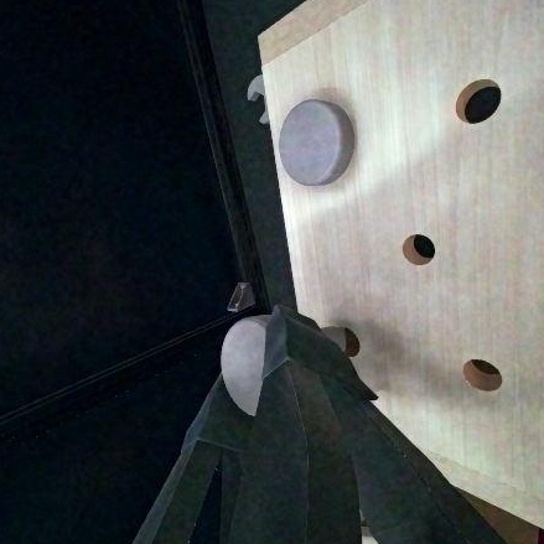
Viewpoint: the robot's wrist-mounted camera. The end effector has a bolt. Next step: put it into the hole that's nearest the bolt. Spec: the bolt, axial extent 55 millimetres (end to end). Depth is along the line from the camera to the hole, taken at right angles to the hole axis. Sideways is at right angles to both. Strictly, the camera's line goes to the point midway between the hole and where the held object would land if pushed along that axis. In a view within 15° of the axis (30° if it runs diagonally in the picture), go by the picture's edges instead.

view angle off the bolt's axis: 34°
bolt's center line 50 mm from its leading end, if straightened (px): (257, 399)
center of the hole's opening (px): (345, 341)
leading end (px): (333, 340)
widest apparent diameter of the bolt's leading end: 31 px
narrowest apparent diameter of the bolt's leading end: 24 px
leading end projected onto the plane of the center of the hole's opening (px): (340, 335)
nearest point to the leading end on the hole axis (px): (338, 347)
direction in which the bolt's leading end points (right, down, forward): [0.64, 0.05, 0.77]
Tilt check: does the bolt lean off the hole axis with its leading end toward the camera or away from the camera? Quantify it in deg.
away, 13°
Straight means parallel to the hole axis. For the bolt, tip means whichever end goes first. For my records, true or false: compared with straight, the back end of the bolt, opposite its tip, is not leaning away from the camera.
True
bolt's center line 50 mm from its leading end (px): (259, 363)
